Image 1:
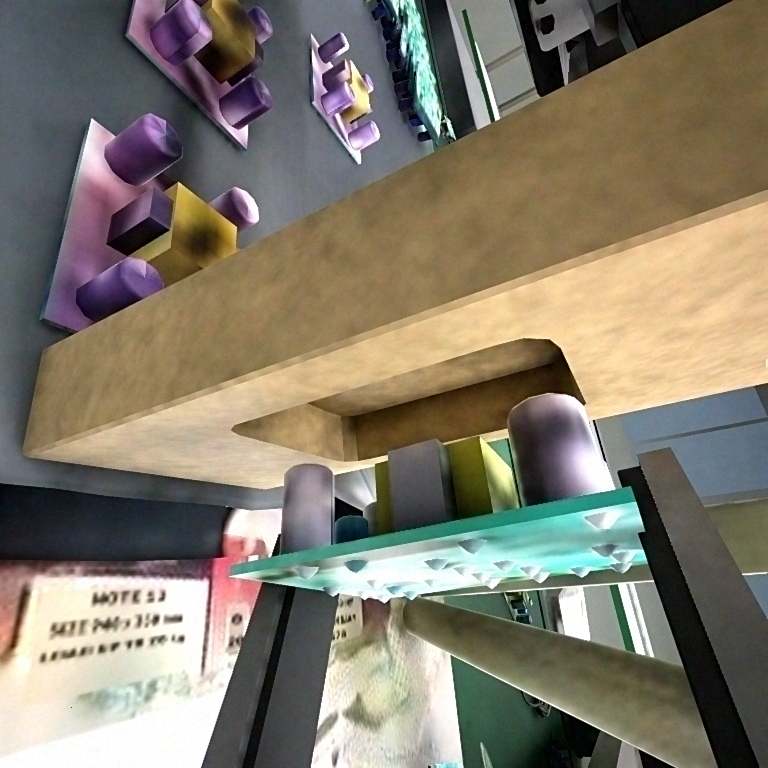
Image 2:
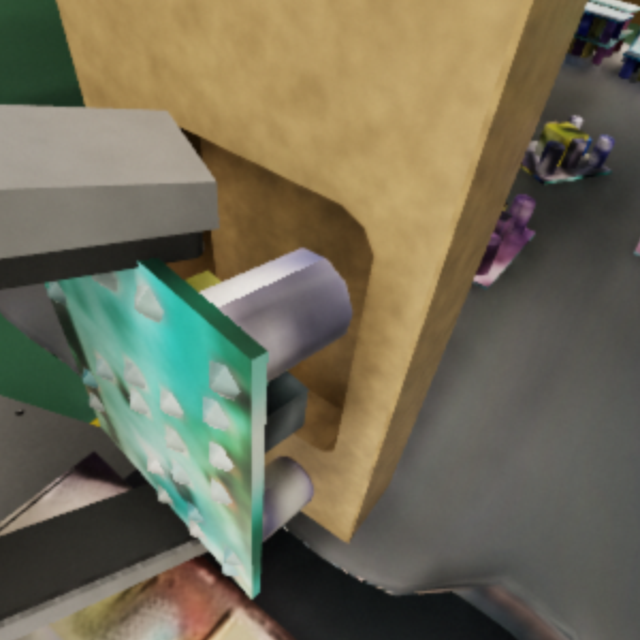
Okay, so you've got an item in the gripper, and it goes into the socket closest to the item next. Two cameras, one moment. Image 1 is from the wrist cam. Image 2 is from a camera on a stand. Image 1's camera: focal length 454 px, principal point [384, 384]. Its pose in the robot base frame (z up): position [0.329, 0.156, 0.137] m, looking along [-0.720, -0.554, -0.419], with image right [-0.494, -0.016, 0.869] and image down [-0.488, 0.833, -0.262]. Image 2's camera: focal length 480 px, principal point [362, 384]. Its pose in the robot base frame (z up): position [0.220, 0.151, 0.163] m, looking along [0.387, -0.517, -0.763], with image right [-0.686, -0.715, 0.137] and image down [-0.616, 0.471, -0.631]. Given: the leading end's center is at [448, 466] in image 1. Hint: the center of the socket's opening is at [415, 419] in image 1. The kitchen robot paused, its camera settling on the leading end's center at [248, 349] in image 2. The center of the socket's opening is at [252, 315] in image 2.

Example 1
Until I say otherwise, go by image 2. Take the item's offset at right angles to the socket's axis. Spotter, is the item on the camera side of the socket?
Yes
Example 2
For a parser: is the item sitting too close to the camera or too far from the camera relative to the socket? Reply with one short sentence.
It is too close to the camera.
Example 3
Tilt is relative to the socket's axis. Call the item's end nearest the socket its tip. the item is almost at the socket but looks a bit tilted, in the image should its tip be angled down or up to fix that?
its tip should be angled up.
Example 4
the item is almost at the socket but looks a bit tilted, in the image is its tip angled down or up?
its tip is angled down.
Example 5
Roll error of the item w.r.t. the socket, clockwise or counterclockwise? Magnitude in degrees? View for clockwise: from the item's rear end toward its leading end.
0 degrees
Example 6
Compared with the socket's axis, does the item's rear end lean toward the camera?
No
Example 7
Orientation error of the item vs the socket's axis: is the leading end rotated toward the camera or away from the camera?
Toward
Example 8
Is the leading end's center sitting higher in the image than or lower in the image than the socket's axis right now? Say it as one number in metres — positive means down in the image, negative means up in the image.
+0.0038
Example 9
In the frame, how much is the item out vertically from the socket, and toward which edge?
3.8 mm, toward the bottom edge
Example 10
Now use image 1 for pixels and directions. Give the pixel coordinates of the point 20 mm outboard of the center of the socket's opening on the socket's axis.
[431, 544]
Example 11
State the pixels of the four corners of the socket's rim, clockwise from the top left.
[215, 429], [555, 327], [588, 410], [347, 463]
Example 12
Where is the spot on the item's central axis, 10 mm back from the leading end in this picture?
[456, 525]
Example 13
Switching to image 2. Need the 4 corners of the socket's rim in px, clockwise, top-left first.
[132, 100], [380, 224], [333, 459], [185, 362]
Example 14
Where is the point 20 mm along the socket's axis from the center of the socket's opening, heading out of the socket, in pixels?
[153, 390]
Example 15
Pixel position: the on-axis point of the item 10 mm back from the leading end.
[189, 382]
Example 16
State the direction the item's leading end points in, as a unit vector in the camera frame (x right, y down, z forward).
[0.66, -0.48, 0.58]
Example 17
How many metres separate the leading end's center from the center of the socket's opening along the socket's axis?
0.0076 m
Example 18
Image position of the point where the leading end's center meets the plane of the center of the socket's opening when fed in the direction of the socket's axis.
[282, 322]
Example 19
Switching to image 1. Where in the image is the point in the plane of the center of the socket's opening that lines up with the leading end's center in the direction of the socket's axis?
[441, 423]
